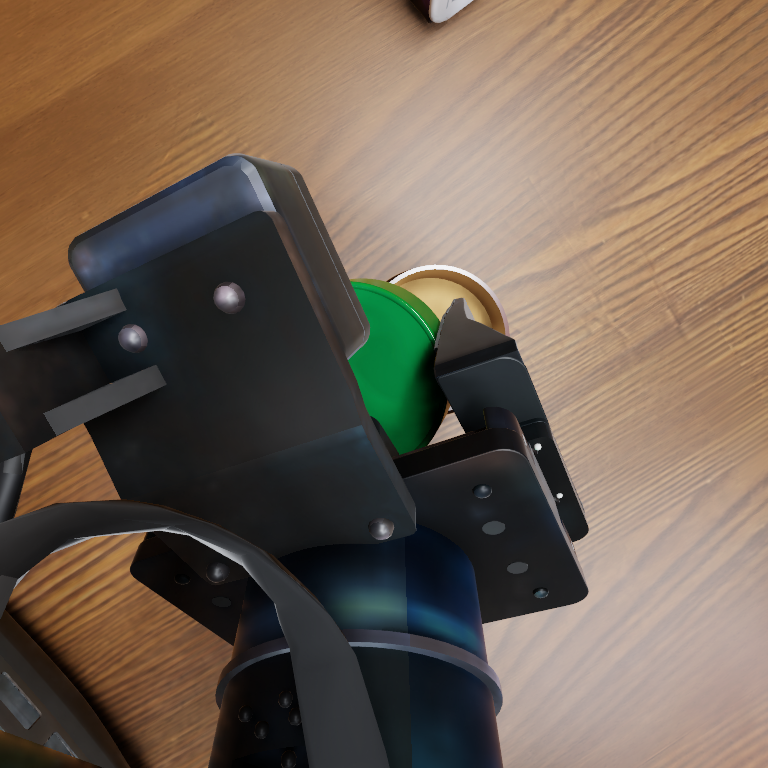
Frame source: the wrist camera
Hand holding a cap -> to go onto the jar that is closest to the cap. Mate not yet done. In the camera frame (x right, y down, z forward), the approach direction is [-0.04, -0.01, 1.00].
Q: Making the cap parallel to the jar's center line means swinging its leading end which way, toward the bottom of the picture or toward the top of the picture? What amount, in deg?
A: Down, 11°

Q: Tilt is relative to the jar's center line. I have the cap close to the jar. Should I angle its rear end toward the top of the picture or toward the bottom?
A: Top

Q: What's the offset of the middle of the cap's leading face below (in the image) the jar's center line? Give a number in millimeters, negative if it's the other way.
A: +13.9

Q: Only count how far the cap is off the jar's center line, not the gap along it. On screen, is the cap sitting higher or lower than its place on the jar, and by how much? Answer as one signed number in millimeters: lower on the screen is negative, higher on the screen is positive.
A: -13.9 mm

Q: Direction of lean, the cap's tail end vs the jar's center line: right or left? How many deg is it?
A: Left, 15°
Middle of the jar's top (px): (437, 338)
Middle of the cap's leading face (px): (363, 372)
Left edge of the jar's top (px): (363, 338)
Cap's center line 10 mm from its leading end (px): (356, 377)
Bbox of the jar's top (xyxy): [364, 265, 509, 410]
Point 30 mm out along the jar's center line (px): (449, 332)
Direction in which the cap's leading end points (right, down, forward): [0.22, -0.20, 0.95]

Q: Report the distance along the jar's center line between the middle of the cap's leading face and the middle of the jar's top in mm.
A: Can't tell exactly from nearly end-on: roughly 21 to 44 mm. A look from the side would help.
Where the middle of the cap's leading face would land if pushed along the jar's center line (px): (363, 372)
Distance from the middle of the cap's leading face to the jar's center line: 32.7 mm
